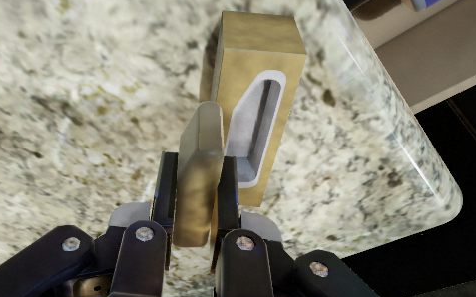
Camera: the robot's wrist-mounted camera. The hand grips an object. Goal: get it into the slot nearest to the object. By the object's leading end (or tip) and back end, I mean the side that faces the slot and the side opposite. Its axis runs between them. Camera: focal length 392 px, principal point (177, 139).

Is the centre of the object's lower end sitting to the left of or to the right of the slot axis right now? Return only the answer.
left

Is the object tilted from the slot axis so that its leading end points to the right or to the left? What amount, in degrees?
0°
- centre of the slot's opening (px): (248, 136)
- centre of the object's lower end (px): (195, 153)
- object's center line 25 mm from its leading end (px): (192, 203)
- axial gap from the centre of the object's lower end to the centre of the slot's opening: 10 mm
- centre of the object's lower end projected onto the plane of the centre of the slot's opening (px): (196, 136)
